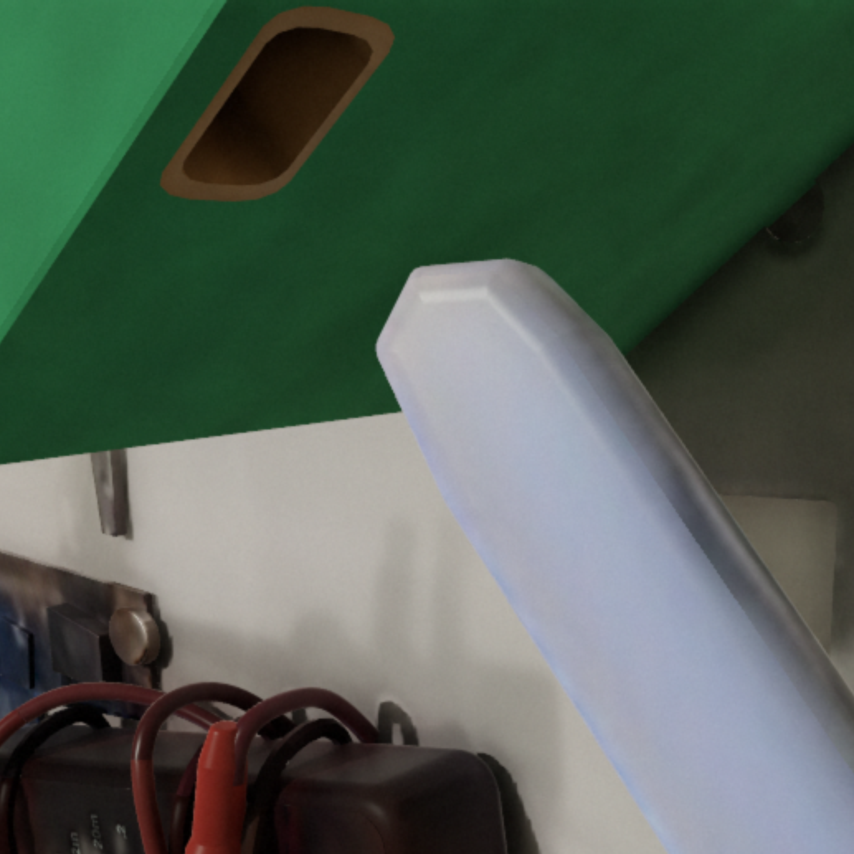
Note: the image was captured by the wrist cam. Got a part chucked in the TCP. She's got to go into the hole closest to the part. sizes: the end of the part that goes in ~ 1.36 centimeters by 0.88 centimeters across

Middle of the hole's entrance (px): (277, 111)
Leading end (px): (427, 278)
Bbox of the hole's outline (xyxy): [182, 27, 371, 184]
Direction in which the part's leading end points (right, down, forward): [-0.54, -0.82, 0.20]
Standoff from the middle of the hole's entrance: 15.9 mm
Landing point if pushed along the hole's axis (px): (306, 91)
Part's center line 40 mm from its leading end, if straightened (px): (778, 821)
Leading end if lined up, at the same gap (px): (397, 299)
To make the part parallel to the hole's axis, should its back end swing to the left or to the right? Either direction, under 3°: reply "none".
none
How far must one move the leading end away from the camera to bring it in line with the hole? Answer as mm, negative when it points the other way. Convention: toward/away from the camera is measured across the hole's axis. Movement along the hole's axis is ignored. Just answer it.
0.1
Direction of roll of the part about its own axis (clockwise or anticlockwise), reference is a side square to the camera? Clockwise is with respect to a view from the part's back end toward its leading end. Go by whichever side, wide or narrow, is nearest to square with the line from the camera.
Anticlockwise
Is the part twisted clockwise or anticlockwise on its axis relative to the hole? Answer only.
Clockwise
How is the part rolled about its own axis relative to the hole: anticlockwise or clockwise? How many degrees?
Clockwise, 12°
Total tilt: 1°
